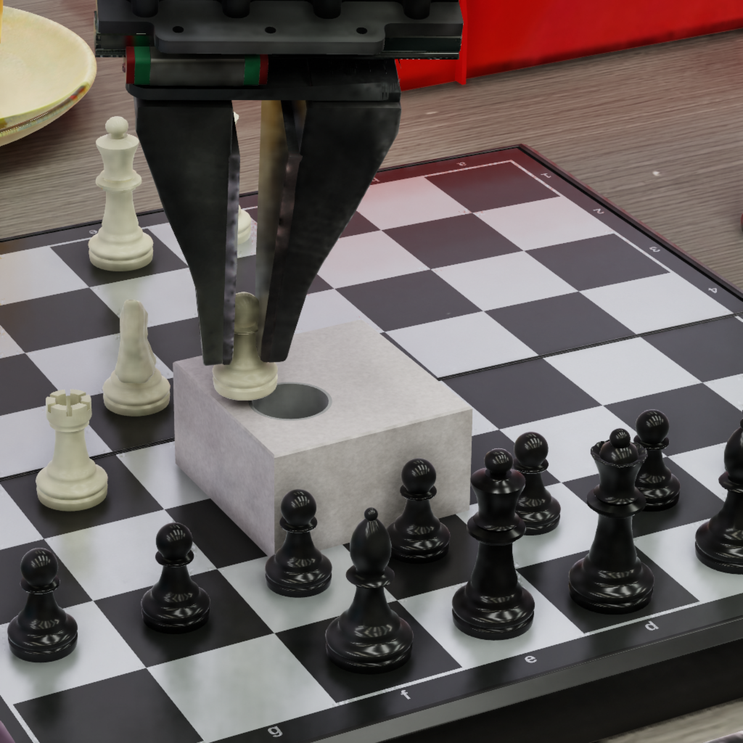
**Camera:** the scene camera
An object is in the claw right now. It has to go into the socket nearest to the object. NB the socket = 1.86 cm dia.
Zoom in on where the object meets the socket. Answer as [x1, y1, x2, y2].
[100, 240, 340, 480]
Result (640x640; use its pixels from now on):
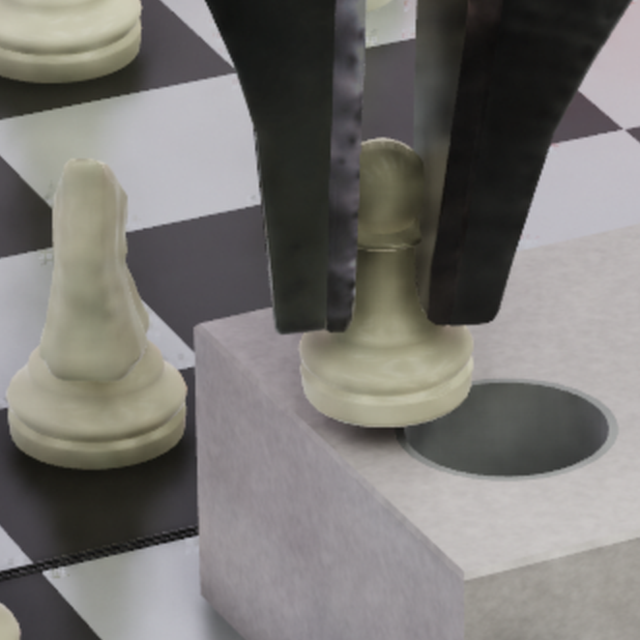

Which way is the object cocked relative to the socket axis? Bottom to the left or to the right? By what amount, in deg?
1 degree right

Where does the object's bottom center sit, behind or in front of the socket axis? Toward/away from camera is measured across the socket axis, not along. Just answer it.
Behind

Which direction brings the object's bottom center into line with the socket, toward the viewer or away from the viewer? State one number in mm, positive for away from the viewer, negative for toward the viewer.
-2.5

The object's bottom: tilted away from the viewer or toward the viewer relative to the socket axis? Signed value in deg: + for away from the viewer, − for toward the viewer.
1

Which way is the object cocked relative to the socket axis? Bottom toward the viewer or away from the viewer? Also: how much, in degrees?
1 degree away
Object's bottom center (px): (387, 388)
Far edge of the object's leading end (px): (387, 348)
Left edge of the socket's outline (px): (404, 429)
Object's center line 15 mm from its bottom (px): (383, 242)
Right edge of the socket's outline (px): (609, 428)
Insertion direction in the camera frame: [-0.01, 0.89, 0.45]
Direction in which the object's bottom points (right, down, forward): [0.00, 0.88, 0.47]
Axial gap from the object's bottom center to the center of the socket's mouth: 2.9 mm
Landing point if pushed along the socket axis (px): (387, 417)
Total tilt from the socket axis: 1 degree
